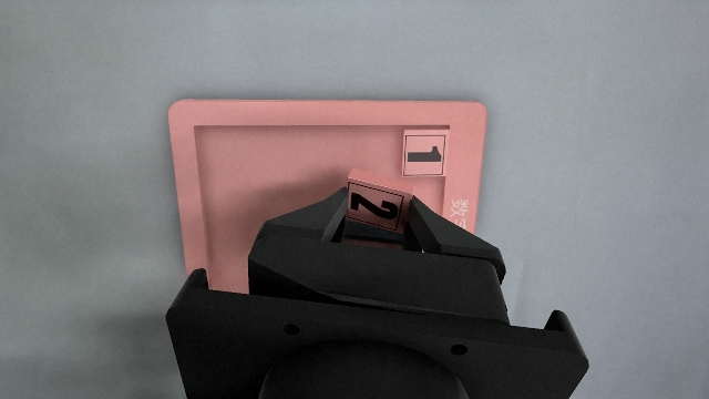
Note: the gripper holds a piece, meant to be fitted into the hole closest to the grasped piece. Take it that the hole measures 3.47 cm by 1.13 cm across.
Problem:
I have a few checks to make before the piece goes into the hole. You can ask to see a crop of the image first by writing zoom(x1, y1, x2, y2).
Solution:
zoom(320, 160, 440, 280)
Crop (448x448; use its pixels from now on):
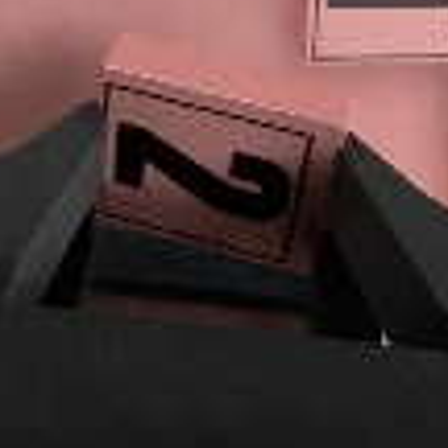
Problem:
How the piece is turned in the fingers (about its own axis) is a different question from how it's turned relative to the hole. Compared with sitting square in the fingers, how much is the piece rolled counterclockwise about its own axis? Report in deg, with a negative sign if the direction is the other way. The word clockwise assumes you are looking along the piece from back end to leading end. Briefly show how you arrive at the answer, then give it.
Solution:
Across its leading end, its midline runs from (99, 199) to (314, 258)
Square in the fingers, that would run from (94, 216) to (316, 241)
So it's rolled about 11° clockwise
Final answer: -11
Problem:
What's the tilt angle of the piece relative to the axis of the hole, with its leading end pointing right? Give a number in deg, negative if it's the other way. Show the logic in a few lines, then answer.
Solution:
Leading end at (205, 228)
30 mm back along its center line: (229, 76)
If it were straight, that would be at (232, 78)
The difference has a component of 2.8 px left
At about 8.39 px/mm, that's 2.8 / 8.39 = 0.3 mm
Its back end leans asin(0.3 / 30) = 1° that way, so its leading end points right
Final answer: 1
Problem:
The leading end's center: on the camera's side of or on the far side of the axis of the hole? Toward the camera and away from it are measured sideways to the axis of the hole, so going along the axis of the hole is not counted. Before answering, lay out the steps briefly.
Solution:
Leading end at (205, 228), hole at (195, 270)
Gap along the axis ≈ 6.8 mm
Pushed straight in, it lands at (200, 258)
Its miss has a component of 12.5 px away from the camera
Scale that way ≈ 5.83 px/mm
Offset = 12.5 / 5.83 = 2.1 mm
Final answer: Far side
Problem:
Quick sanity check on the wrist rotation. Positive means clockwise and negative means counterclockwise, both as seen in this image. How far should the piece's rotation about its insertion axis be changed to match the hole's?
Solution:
-11°
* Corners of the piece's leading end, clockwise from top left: (106, 182), (319, 239), (308, 277), (91, 217)
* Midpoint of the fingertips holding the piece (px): (213, 156)
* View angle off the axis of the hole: 36°
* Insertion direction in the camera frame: [-0.07, 0.64, 0.76]
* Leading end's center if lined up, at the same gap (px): (200, 240)
